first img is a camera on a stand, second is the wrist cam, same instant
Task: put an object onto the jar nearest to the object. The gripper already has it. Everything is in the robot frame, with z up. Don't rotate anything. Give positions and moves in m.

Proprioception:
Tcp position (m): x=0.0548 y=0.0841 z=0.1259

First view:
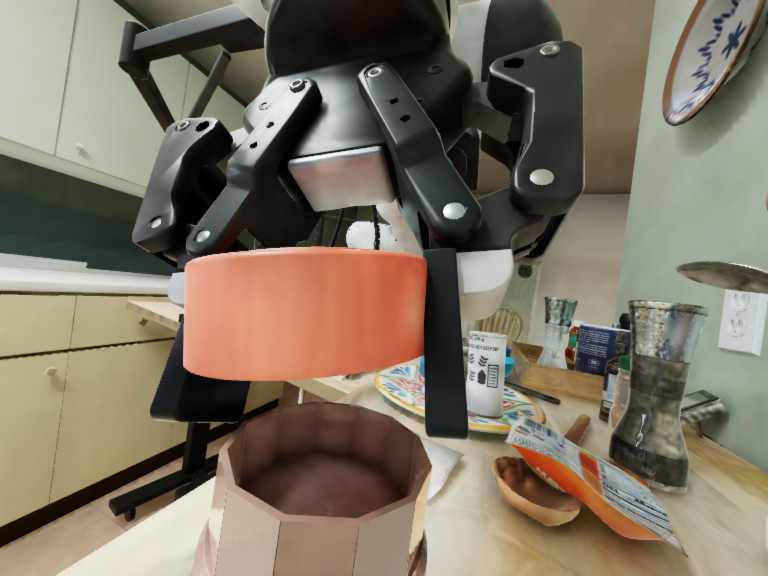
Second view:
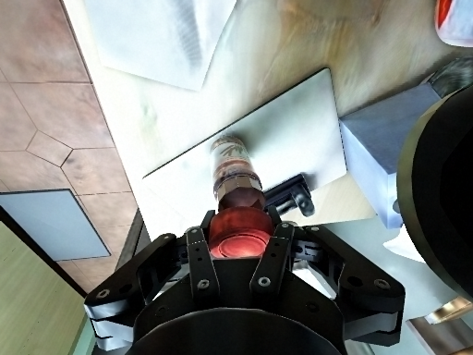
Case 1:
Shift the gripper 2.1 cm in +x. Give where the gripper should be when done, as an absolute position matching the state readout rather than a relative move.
x=0.0758 y=0.0841 z=0.1259
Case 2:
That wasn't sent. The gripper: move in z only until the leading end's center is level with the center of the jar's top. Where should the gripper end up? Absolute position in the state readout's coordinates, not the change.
x=0.0548 y=0.0841 z=0.1023
